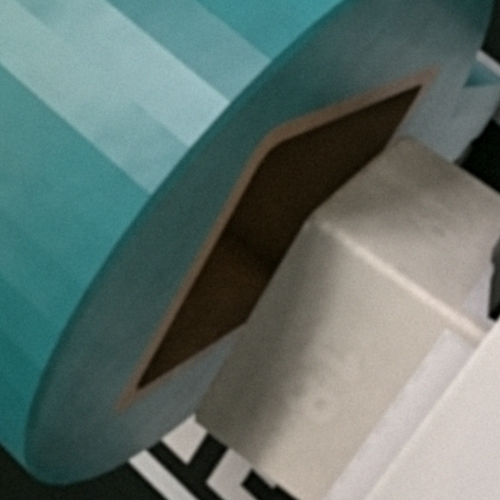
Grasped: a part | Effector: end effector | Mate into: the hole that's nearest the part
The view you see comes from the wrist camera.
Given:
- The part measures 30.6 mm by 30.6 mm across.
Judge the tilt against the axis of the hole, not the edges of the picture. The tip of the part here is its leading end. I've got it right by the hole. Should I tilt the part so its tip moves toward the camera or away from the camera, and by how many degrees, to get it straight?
Tip away from the camera, 6°
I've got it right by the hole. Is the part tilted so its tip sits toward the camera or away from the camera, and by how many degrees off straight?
Tip toward the camera, 6°
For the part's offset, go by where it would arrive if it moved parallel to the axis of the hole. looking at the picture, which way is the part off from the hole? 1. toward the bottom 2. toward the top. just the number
1
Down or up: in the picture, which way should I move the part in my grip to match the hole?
up
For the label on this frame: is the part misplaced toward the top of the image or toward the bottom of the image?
Bottom
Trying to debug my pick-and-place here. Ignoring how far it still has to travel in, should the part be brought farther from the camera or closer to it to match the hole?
Closer
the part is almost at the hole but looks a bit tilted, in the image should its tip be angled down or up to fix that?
its tip should be angled up.
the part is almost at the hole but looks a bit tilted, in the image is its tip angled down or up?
its tip is angled down.
